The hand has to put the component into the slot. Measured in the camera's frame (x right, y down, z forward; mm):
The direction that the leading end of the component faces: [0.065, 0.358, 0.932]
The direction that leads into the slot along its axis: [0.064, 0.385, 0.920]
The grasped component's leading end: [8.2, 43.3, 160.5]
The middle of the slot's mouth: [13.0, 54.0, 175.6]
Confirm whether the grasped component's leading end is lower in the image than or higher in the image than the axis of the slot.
higher

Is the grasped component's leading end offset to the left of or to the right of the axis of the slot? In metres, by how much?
left, 0.004 m

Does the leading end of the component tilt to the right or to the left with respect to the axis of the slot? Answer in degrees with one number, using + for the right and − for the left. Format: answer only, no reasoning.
0.0

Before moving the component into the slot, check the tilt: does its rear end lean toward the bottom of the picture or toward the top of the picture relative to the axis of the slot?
down
